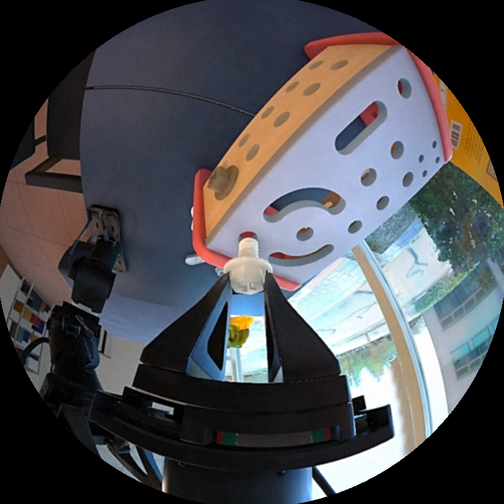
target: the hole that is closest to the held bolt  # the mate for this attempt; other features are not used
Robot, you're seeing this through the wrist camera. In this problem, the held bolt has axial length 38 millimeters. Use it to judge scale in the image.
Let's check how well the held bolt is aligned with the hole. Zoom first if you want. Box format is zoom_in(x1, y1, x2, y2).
zoom_in(200, 200, 310, 310)
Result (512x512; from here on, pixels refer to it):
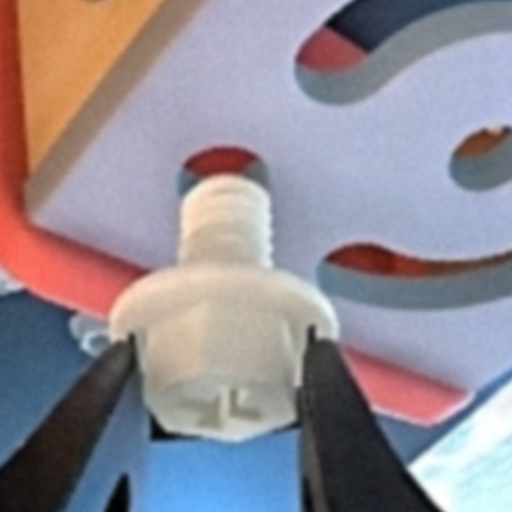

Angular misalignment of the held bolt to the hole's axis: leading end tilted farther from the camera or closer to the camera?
Closer

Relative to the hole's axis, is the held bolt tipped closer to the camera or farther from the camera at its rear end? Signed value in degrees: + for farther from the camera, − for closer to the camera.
+3

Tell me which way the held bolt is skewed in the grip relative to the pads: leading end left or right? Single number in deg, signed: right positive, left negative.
0

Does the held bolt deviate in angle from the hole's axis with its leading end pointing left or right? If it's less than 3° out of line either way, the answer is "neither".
Right

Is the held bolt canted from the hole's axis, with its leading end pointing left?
No
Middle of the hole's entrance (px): (223, 181)
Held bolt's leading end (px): (229, 196)
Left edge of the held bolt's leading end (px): (189, 198)
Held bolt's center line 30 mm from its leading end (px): (225, 356)
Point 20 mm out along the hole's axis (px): (236, 273)
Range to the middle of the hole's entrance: 13.7 cm
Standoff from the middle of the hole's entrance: 4.0 mm
